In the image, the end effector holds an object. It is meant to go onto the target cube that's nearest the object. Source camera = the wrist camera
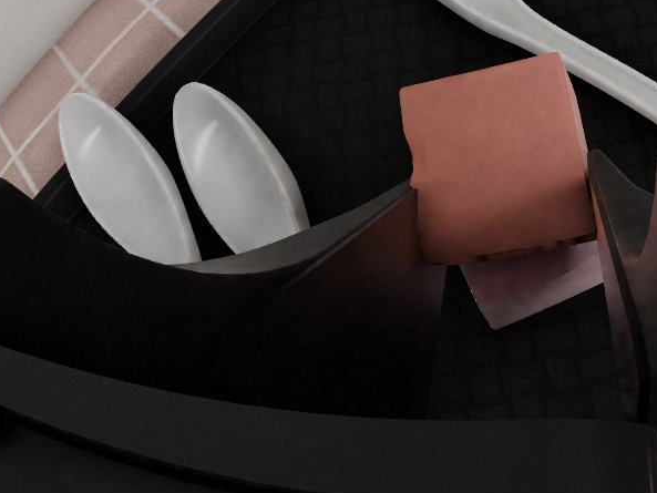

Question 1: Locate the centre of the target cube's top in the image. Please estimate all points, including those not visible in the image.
x=516, y=222

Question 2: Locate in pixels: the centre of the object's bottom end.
x=520, y=178

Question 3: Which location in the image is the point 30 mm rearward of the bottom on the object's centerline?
x=491, y=159

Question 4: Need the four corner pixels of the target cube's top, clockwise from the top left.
x=426, y=191, x=551, y=136, x=613, y=251, x=477, y=313

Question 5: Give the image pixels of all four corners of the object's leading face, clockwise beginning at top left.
x=442, y=120, x=574, y=89, x=606, y=238, x=464, y=265

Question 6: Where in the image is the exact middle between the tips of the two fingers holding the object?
x=514, y=172

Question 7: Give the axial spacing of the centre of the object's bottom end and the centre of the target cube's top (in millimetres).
6.7 mm

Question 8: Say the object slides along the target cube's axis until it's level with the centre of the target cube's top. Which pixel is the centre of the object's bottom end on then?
x=523, y=187

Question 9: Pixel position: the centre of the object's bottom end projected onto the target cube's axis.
x=514, y=213

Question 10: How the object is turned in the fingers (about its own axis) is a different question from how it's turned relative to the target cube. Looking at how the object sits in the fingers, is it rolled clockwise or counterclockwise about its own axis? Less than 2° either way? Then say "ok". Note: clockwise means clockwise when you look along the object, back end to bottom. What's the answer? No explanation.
counterclockwise

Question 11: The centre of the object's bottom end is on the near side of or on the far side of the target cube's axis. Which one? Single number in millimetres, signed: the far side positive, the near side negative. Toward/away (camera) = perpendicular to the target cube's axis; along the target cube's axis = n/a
+8.3

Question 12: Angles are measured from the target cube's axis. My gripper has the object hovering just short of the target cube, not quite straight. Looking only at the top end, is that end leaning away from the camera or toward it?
Toward the camera.

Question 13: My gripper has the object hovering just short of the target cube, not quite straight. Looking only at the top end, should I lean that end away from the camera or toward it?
Away from the camera.

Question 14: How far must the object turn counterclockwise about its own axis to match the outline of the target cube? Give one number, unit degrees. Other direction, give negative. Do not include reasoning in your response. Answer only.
+16

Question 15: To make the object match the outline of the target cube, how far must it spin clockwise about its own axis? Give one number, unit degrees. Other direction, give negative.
-16
